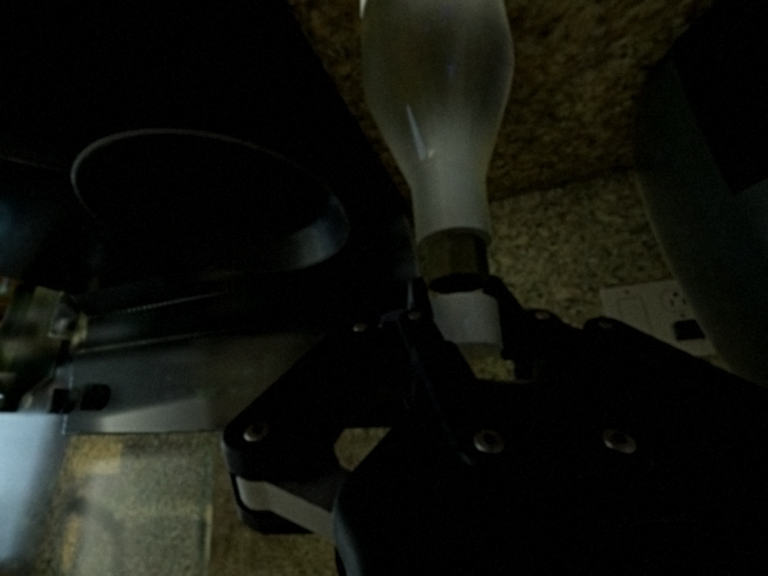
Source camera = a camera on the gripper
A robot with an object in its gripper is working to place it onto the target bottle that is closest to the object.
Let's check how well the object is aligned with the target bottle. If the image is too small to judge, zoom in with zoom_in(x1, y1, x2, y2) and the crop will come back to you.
zoom_in(380, 250, 510, 380)
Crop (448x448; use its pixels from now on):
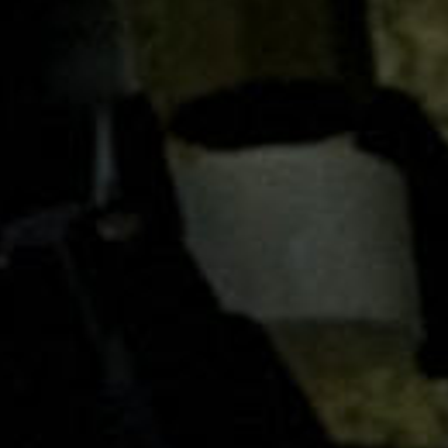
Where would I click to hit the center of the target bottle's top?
(269, 118)
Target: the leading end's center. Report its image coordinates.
(274, 199)
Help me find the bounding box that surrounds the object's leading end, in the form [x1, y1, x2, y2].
[148, 146, 405, 242]
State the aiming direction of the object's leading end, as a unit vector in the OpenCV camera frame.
[-0.01, -0.90, 0.43]
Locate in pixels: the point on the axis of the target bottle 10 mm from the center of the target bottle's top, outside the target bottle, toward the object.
(278, 200)
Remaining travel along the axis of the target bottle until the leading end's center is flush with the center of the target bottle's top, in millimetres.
6 mm
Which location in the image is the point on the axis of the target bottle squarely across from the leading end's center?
(275, 169)
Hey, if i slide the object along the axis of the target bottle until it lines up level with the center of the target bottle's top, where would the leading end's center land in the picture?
(269, 150)
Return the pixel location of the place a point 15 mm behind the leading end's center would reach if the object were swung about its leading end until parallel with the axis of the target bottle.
(287, 320)
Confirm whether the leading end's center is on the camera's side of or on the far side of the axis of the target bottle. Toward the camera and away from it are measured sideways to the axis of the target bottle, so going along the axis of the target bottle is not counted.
Far side
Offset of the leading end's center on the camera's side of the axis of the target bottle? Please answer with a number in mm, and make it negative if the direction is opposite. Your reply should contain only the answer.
-11
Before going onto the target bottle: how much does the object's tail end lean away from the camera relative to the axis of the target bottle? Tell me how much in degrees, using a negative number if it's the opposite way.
-4
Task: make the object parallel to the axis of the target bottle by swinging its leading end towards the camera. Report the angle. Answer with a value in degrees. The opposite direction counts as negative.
4
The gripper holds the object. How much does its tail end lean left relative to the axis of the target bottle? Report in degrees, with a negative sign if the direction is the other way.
0
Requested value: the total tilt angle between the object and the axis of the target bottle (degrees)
4°
